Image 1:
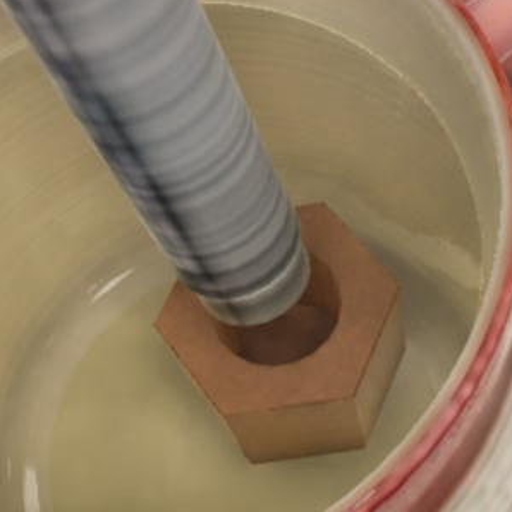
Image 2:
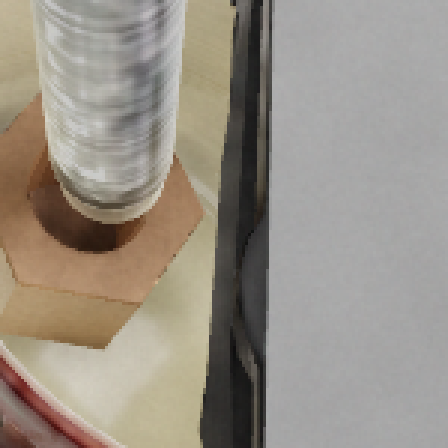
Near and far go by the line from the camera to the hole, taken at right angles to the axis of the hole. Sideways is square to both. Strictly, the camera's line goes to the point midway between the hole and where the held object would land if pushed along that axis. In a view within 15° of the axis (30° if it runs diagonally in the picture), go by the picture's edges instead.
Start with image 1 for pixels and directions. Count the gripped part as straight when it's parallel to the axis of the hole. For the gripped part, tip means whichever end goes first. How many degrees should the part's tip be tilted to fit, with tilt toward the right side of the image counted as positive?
-5°
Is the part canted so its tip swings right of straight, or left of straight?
Right
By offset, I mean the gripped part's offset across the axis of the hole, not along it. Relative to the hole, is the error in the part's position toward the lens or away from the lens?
Toward the lens
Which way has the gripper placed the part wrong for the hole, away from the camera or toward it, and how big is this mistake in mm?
Toward the camera, 1.6 mm.
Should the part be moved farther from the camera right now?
Yes
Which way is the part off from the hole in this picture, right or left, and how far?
Left, 1.3 mm
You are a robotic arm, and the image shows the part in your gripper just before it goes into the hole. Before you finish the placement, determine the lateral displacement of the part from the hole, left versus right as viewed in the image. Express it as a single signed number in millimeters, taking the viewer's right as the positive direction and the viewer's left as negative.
-1.3 mm
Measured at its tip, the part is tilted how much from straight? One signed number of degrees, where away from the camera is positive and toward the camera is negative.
-12°
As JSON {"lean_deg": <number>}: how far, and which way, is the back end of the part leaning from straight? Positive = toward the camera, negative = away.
{"lean_deg": -12}
